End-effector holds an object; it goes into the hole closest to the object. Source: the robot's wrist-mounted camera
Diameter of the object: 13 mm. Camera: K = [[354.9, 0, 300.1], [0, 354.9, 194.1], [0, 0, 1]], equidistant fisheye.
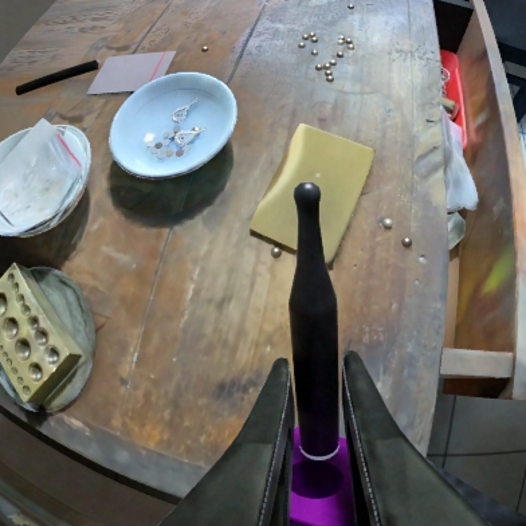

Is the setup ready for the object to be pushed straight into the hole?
Not yet. Tilt the object's rear end 6° right and 8° away from the camera, pivoting on its leading end. Shift the object 10 mm toward the camera. Then guide it straight in.

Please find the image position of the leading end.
[319, 449]

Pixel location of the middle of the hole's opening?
[314, 478]

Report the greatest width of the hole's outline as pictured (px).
60

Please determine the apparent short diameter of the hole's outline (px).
39

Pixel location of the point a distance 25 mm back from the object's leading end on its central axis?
[317, 397]

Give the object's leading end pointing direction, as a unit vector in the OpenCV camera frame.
[0.06, 0.99, 0.14]

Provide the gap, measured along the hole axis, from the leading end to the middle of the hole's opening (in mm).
5

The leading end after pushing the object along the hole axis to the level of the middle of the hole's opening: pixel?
[318, 458]
